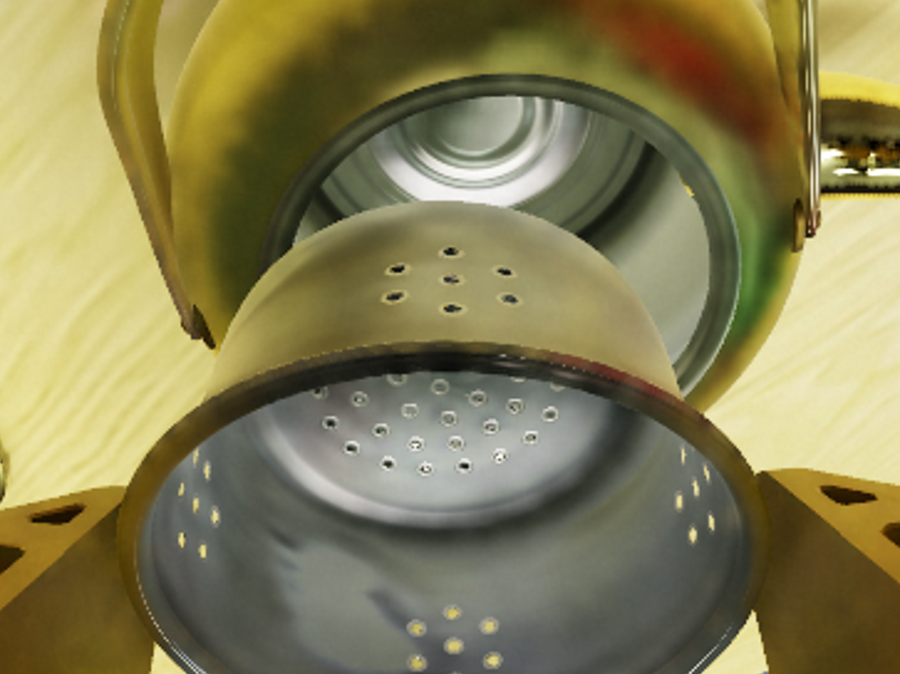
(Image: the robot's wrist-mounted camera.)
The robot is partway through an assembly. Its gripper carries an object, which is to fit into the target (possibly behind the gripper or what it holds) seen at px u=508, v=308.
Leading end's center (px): (442, 385)
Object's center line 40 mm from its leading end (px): (448, 598)
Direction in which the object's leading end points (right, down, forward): [-0.05, -0.48, 0.88]
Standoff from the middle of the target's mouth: 13.6 mm
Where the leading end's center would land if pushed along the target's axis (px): (440, 330)
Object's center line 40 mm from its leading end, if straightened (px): (451, 610)
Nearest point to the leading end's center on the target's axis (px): (516, 361)
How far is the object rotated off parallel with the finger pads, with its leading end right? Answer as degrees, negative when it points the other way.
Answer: -1
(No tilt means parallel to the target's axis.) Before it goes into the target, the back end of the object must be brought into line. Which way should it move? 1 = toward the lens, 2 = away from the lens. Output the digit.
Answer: 2
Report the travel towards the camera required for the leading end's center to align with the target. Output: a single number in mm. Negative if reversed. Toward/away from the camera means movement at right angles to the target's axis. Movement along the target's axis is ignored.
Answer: 3.4
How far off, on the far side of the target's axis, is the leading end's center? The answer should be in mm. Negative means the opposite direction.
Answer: 3.4
